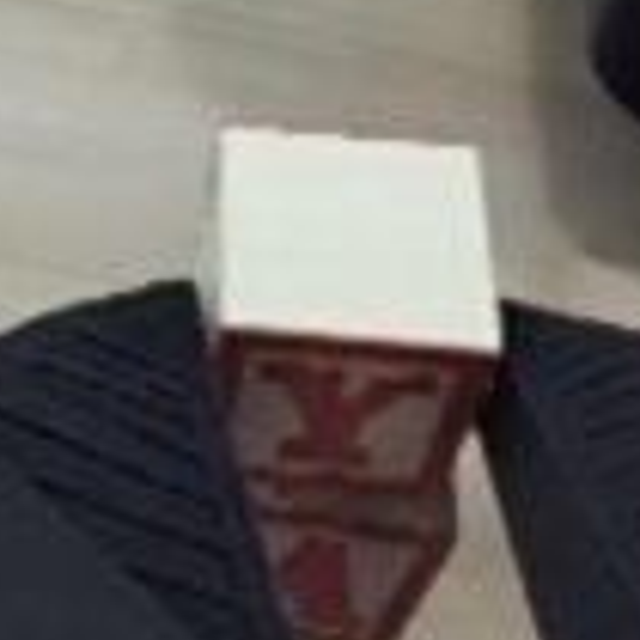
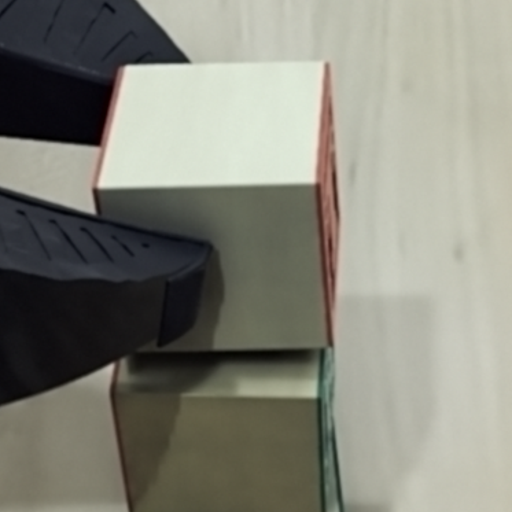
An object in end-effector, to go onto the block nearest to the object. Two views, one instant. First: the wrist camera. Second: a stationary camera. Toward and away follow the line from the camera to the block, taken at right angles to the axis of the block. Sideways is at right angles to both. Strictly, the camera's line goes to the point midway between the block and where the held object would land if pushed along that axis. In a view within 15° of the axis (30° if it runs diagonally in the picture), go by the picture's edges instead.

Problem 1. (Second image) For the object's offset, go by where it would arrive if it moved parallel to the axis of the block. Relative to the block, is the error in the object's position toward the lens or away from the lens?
Away from the lens
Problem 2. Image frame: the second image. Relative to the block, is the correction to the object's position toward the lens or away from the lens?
Toward the lens
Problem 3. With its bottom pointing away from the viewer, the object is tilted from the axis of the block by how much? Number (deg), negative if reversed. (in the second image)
-6.5
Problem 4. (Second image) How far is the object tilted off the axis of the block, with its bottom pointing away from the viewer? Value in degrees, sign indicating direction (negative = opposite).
-6.5
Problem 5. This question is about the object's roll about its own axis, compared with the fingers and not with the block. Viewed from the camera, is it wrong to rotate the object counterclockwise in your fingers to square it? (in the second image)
No
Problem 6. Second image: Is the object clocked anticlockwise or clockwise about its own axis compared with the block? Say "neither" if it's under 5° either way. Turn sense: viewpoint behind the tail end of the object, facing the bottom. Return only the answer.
neither
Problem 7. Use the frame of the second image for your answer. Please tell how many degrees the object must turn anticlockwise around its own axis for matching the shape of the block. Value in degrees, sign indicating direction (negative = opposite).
-0.9
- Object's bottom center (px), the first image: (309, 385)
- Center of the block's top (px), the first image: (334, 414)
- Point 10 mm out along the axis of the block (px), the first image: (359, 364)
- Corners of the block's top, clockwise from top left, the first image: (217, 300), (443, 339), (463, 540), (214, 497)
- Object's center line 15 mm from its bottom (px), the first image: (331, 309)
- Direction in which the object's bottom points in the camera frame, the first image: [-0.02, 0.66, 0.75]
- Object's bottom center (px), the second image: (235, 284)
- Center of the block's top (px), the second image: (224, 318)
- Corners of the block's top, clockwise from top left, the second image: (133, 245), (333, 249), (323, 398), (107, 393)
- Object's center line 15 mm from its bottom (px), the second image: (225, 203)
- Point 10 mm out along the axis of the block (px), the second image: (220, 270)
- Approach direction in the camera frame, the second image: [-0.01, 0.70, 0.72]
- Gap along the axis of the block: 3.1 mm
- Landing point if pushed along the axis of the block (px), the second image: (236, 299)
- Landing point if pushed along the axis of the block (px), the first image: (302, 400)
